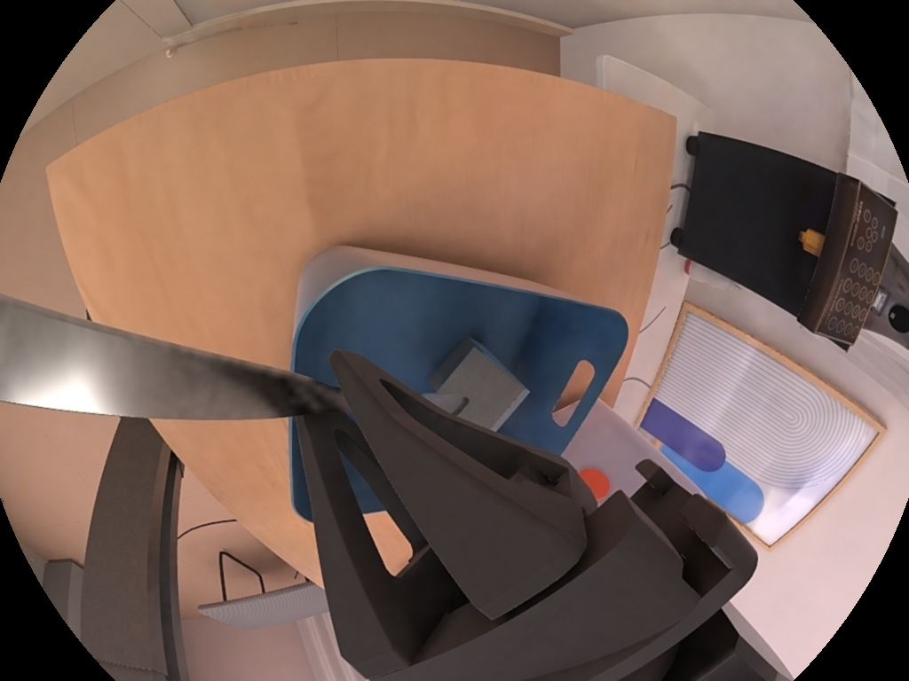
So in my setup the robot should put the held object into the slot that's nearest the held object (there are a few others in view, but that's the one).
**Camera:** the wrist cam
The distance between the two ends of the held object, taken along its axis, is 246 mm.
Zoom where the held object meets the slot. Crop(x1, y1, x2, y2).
crop(420, 360, 520, 460)
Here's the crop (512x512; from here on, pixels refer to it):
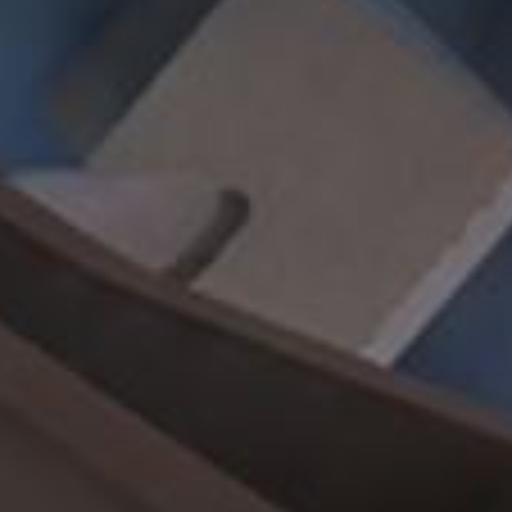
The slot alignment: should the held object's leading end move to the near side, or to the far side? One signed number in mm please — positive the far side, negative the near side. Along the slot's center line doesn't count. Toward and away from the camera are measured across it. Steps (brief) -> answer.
Leading end at (189, 227), slot at (204, 237)
Gap along the axis ≈ 33.9 mm
Pushed straight in, it lands at (263, 230)
Its miss has a component of 58.1 px to the near side
Scale that way ≈ 7.06 px/mm
Offset = 58.1 / 7.06 = 8.2 mm
So: 8.2
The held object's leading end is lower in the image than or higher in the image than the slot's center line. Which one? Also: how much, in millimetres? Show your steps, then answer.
Leading end at (189, 227), slot at (204, 237)
Gap along the axis ≈ 33.9 mm
Pushed straight in, it lands at (263, 230)
Its miss has a component of 8.7 px toward the top of the picture
Scale that way ≈ 7.29 px/mm
Offset = 8.7 / 7.29 = 1.2 mm
So: higher, 1.2 mm
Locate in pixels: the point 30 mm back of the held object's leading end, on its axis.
(95, 225)
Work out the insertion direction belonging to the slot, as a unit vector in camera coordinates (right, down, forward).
[0.30, 0.20, 0.93]
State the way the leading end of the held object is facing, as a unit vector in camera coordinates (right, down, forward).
[0.32, 0.19, 0.93]
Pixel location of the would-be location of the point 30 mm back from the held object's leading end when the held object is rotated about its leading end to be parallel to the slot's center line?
(100, 222)
